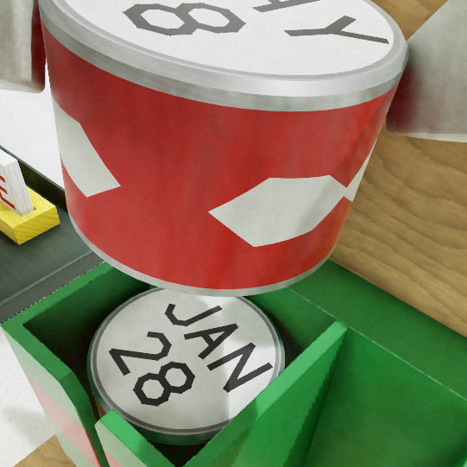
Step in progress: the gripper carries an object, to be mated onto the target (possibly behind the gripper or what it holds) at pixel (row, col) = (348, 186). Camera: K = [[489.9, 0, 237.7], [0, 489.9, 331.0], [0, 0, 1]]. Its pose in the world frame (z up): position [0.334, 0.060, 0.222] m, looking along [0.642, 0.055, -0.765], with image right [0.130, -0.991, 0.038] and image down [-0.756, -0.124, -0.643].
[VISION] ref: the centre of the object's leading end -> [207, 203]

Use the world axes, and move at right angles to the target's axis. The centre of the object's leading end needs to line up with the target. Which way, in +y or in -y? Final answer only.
+y
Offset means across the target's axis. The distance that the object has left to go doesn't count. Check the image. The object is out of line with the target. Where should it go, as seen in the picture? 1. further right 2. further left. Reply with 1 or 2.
2
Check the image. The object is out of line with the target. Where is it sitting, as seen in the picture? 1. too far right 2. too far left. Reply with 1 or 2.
1
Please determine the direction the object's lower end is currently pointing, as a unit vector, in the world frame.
[-0.01, 0.11, -0.99]
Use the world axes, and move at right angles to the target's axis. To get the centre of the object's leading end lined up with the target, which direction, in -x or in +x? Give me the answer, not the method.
-x
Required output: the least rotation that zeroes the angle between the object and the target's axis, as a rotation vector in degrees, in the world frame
[-6, -1, 0]
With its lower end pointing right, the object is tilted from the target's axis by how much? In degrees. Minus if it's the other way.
-6
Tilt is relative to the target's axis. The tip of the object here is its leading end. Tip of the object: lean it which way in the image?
Right
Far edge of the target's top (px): [185, 280]
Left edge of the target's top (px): [86, 353]
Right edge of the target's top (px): [283, 344]
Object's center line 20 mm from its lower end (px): [219, 106]
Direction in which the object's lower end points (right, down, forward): [-0.15, 0.63, 0.76]
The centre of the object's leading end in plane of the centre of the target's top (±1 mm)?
No
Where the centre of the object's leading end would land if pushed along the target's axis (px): [209, 346]
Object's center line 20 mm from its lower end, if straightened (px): [206, 105]
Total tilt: 6 degrees
